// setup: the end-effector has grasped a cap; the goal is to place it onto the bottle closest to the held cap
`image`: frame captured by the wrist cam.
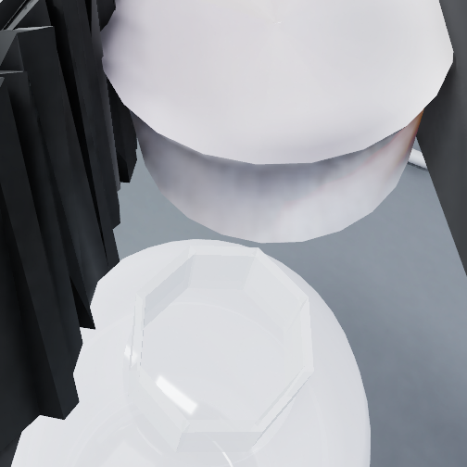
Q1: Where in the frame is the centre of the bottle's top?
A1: [223, 330]
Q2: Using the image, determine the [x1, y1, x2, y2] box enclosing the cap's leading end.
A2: [139, 23, 412, 243]
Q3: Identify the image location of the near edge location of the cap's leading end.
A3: [236, 239]
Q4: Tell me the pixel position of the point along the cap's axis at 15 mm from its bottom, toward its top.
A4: [276, 27]
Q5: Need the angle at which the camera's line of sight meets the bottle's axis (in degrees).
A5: 19°
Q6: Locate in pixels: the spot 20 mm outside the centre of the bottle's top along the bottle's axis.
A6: [243, 273]
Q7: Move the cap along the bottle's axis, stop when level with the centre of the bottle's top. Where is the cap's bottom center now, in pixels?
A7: [241, 234]
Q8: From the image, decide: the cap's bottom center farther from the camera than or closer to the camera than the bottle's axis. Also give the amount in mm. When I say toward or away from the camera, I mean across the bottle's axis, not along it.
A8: Farther, 14 mm
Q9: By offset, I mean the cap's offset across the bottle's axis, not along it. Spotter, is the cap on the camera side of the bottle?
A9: No
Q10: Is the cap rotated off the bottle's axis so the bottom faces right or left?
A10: Right
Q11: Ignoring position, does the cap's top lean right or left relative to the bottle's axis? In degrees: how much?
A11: Left, 10°
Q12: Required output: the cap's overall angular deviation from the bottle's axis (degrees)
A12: 10°
